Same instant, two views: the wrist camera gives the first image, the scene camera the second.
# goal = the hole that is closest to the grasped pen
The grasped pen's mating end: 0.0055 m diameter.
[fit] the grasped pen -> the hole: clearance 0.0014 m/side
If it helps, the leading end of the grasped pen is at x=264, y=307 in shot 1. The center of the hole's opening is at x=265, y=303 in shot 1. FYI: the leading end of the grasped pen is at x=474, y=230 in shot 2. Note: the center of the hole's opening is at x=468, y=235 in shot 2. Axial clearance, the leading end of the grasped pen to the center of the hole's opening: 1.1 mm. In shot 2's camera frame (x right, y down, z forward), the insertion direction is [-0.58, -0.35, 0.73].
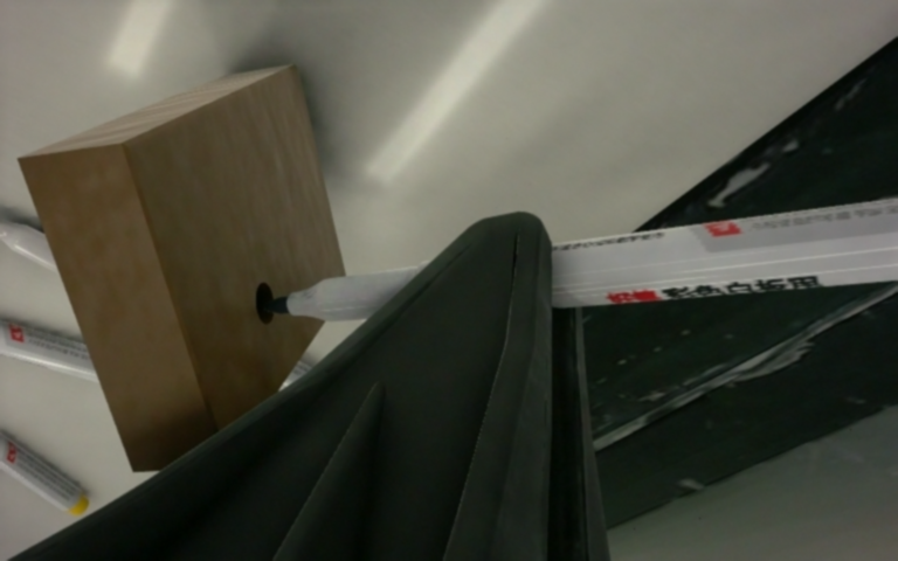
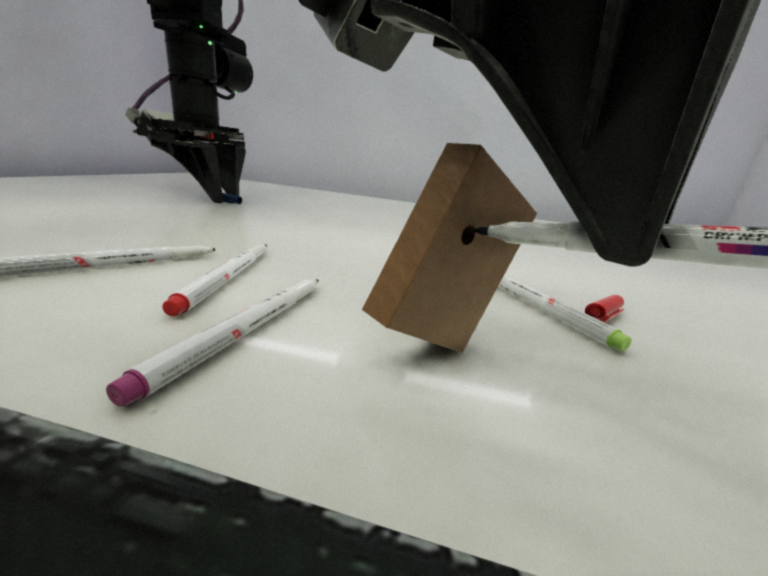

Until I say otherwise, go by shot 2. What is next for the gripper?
Tilt the grasped pen's back end 11 deg down in the image and 9 deg closer to the camera, pivoting on its leading end. Shift the grasped pen 2.7 mm down in the image and 1.0 mm closer to the camera. Then push it straight in.
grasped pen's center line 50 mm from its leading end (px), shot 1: x=503, y=281
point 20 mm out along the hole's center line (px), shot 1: x=361, y=293
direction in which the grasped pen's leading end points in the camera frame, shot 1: [-0.89, 0.10, 0.45]
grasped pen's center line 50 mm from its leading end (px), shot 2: x=618, y=239
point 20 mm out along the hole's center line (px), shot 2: x=509, y=248
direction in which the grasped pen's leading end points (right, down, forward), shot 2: [-0.74, -0.17, 0.66]
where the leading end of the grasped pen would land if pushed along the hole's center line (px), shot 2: x=472, y=229
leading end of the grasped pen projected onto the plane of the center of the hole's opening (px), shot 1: x=259, y=307
